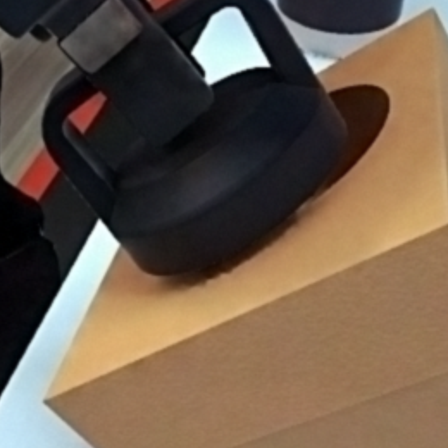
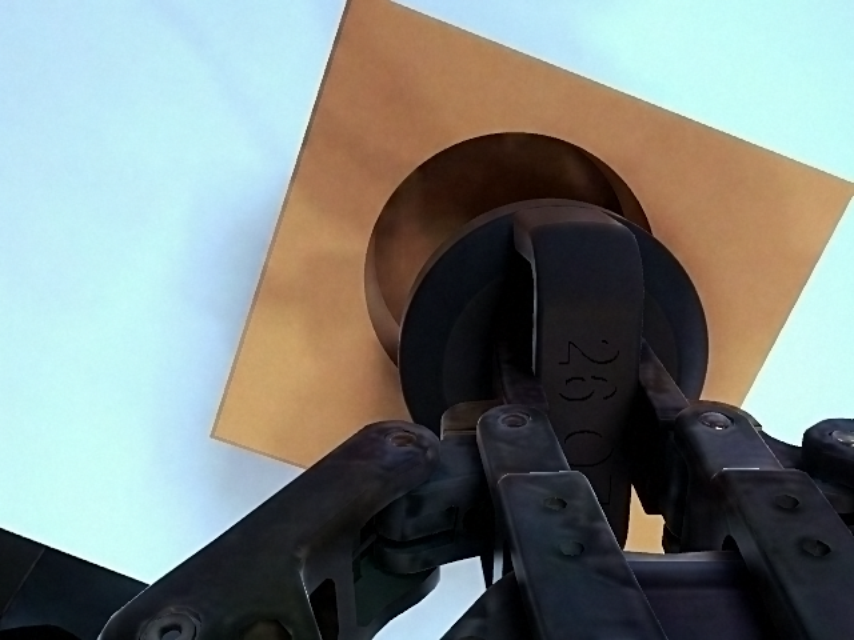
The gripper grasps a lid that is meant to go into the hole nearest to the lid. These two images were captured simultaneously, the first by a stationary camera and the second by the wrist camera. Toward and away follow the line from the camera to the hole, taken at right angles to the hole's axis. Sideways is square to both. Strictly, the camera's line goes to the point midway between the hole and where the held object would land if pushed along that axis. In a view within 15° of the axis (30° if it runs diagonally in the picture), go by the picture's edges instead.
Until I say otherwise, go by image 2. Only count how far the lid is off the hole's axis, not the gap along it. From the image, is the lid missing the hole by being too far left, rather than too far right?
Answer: No
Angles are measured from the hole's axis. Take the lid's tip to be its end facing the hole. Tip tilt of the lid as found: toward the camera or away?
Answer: As found, the tip is tilted 2° away from the camera.
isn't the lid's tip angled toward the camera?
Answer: no
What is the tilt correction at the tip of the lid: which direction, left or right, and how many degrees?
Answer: Right, 2°
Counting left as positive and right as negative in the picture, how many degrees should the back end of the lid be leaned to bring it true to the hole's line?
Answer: 2°
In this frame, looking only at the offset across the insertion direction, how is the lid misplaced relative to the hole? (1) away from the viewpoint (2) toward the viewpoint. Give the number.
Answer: 1
